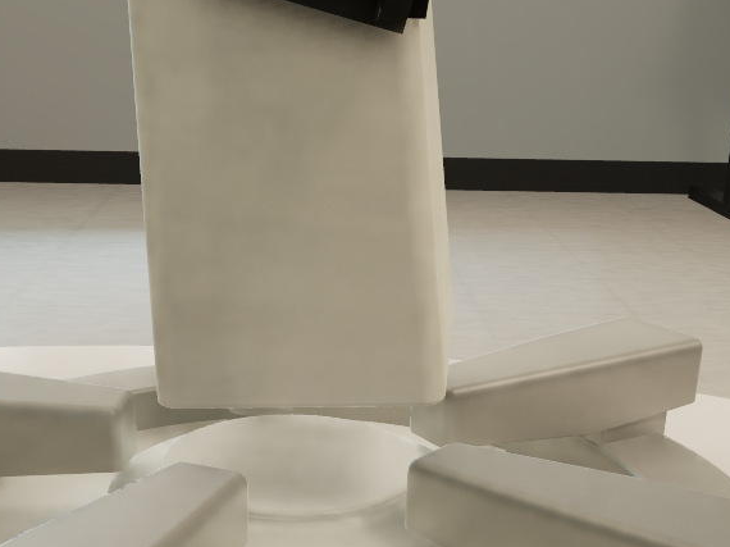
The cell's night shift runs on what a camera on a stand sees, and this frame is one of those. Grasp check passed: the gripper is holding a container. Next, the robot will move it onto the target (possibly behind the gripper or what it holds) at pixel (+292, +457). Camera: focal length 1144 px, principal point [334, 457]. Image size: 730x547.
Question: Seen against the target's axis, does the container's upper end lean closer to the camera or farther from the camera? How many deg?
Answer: Closer, 3°
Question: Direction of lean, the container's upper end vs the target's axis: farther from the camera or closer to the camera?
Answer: Closer
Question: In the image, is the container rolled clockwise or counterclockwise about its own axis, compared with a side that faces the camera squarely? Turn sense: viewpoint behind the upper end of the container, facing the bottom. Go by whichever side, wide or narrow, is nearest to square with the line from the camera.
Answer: Clockwise
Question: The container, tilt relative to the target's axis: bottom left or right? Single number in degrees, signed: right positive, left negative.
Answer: 5
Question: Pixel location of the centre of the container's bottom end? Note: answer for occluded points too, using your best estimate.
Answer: [317, 357]
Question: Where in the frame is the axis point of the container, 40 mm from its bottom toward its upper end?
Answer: [293, 34]
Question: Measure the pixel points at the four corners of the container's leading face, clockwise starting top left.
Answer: [216, 317], [454, 312], [444, 408], [153, 410]
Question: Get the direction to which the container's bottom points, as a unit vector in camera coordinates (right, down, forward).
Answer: [0.06, 0.90, 0.43]
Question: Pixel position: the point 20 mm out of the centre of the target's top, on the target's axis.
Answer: [293, 315]
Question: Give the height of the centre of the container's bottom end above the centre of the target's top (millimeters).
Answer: 14.6 mm
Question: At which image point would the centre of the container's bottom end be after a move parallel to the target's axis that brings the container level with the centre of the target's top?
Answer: [315, 460]
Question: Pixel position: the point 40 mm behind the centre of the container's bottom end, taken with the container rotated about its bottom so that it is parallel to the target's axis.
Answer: [322, 32]
